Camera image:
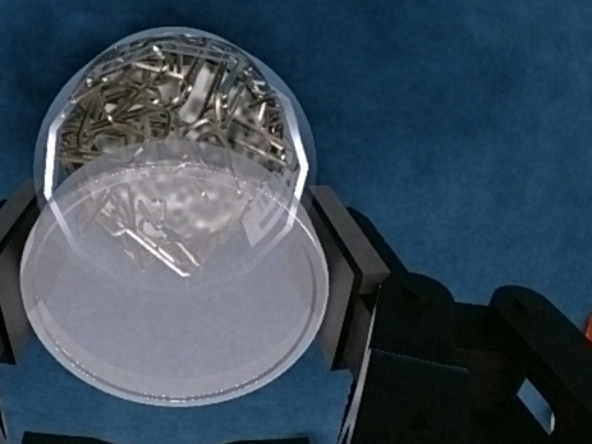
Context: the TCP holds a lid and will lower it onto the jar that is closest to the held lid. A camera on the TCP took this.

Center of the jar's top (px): [176, 179]
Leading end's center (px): [174, 279]
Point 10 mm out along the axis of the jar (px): [177, 200]
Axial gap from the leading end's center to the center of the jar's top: 4 mm
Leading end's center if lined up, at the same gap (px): [176, 188]
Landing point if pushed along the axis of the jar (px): [173, 267]
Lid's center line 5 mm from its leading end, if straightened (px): [175, 292]

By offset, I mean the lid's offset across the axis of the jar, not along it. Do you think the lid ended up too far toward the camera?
No

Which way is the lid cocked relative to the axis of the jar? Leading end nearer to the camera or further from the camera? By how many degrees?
4° nearer

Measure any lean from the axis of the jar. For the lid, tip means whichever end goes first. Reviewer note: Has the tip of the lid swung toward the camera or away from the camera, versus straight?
The tip has swung 4° toward the camera.

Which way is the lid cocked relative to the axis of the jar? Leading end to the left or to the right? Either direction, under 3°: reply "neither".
Right

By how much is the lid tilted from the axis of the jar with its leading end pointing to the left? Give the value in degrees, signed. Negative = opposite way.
-4

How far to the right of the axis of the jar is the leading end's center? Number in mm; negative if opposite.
-2
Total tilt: 6°
